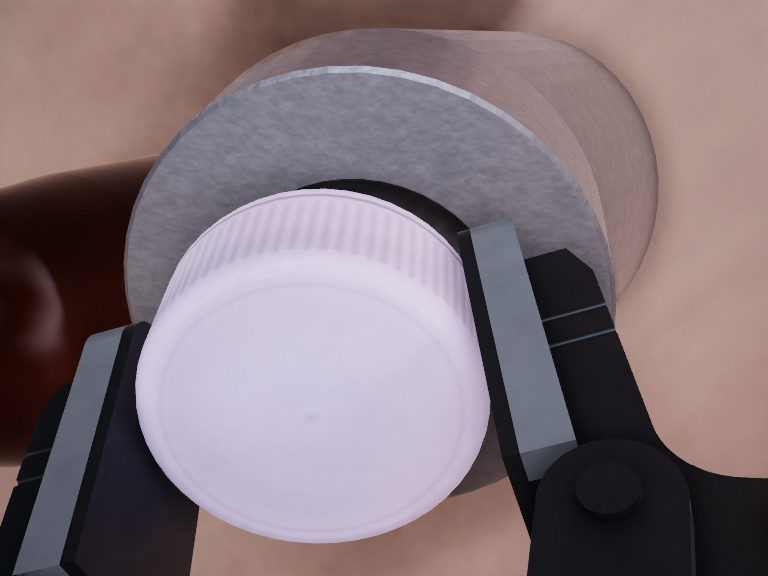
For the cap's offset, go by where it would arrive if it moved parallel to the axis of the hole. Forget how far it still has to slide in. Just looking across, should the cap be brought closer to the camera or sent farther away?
farther away
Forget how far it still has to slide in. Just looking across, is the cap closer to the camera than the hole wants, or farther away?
closer
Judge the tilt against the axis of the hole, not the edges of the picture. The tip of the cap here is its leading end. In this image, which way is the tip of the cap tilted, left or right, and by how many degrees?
Left, 7 degrees
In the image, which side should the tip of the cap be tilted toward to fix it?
Right
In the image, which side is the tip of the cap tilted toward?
Left
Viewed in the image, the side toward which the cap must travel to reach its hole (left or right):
Right
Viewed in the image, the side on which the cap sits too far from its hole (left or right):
Left
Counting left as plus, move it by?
-3.9 mm
